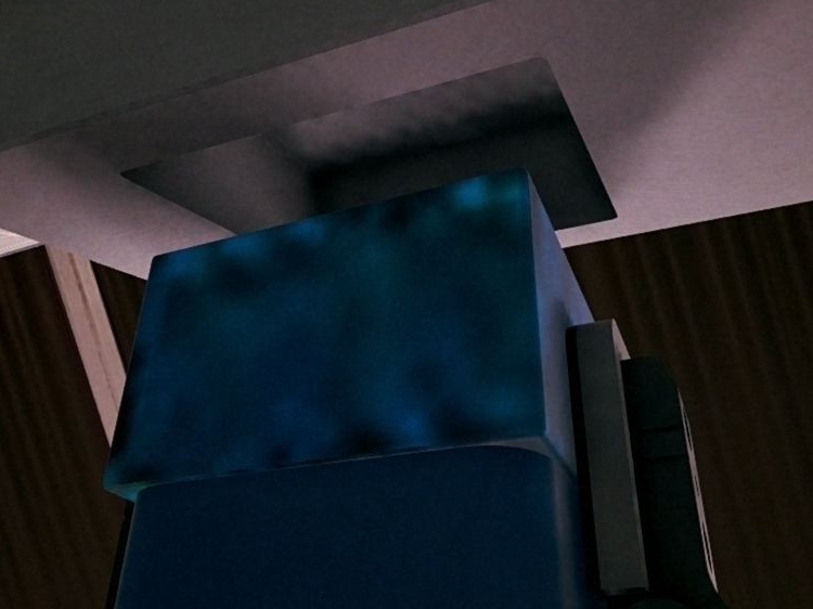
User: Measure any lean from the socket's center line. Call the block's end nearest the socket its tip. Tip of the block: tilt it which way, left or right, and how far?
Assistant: 5° to the left
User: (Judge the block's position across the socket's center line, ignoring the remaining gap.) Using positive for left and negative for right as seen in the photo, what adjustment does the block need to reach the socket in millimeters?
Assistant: -1 mm
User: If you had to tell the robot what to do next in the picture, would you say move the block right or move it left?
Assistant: I'd say move it right.
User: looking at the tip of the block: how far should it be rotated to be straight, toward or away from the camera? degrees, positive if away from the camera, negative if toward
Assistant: -16°
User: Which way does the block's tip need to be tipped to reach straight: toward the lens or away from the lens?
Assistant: Toward the lens, by 16°.
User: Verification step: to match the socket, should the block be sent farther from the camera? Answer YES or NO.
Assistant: NO
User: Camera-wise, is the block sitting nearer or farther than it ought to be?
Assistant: farther
